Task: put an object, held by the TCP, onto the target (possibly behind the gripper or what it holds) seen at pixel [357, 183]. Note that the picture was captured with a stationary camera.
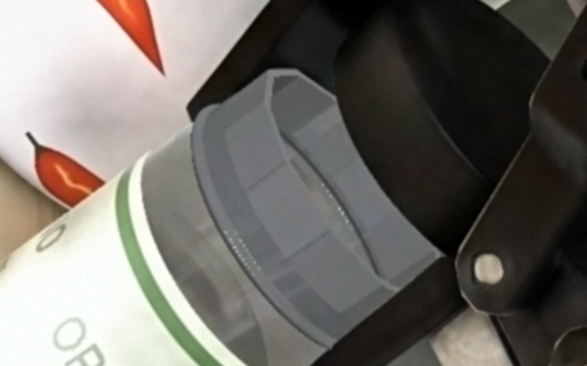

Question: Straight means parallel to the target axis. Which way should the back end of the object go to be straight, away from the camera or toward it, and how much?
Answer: Away from the camera, 12 degrees.
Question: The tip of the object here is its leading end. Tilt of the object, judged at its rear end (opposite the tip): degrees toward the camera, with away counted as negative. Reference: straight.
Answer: 12°
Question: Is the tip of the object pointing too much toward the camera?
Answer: No
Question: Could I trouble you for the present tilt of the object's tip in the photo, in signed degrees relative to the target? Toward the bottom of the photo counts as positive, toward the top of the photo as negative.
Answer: +5°
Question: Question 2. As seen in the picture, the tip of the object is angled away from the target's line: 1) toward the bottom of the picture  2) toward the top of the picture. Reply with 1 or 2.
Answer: 1
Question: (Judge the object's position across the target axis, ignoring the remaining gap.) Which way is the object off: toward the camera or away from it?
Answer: Away from the camera, 10.2 mm.
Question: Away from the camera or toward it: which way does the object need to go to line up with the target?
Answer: toward
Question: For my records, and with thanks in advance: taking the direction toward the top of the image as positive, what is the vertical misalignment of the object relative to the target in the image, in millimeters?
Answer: -4.8 mm
